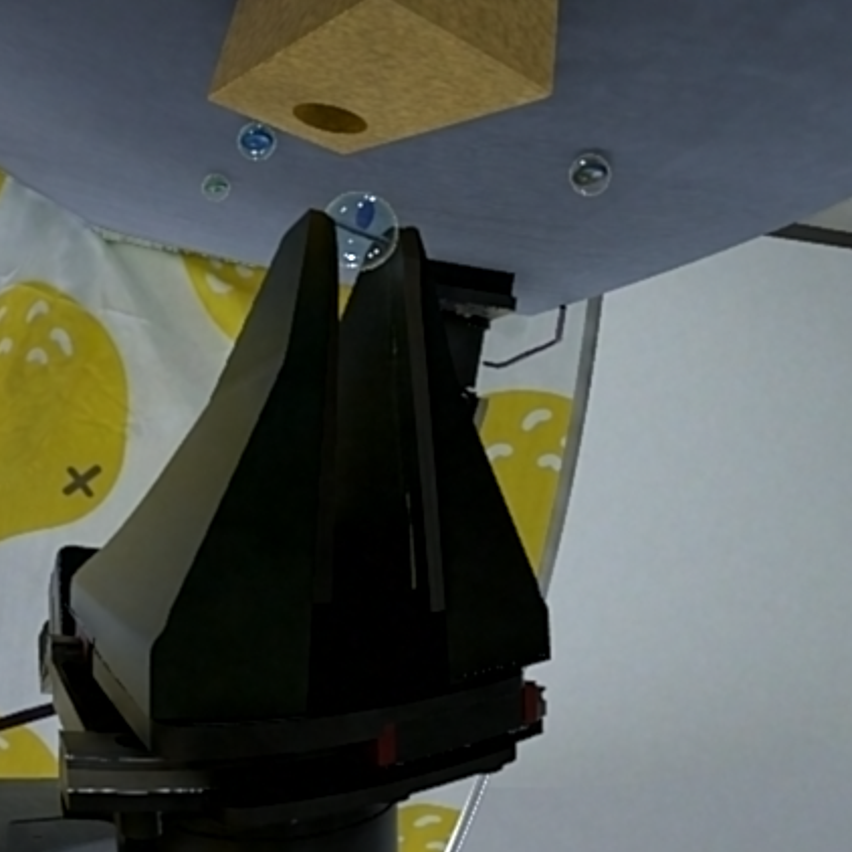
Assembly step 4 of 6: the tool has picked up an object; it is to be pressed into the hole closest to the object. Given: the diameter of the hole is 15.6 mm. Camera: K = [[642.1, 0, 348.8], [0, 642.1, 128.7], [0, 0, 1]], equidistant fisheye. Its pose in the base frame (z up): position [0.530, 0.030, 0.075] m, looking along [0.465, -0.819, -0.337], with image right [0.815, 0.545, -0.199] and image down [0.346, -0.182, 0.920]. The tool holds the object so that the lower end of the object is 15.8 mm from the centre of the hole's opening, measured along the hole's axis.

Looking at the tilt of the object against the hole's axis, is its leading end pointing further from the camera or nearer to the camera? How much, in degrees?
16° nearer

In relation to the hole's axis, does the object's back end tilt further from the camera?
yes

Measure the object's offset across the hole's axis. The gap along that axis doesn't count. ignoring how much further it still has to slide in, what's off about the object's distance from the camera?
it's too close

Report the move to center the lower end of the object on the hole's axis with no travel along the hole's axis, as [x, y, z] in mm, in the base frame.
[-4.6, -13.8, 0.0]

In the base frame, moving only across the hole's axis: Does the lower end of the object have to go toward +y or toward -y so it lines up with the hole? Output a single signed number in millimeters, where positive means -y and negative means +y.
13.8

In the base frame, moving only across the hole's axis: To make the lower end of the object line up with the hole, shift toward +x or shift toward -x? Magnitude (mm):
4.6 mm -x

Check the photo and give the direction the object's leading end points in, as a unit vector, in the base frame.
[0.00, 0.31, -0.95]

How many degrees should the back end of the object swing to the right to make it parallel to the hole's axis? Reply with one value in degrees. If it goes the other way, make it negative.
9

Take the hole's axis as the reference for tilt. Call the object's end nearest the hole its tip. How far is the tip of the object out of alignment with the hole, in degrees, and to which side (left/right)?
9 degrees, right
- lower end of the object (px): (372, 194)
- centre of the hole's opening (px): (329, 119)
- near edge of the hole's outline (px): (331, 105)
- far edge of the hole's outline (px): (328, 132)
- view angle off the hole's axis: 70°
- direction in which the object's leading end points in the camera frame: [0.36, -0.93, 0.07]
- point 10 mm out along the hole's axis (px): (319, 166)
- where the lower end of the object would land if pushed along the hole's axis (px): (388, 113)
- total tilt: 18°
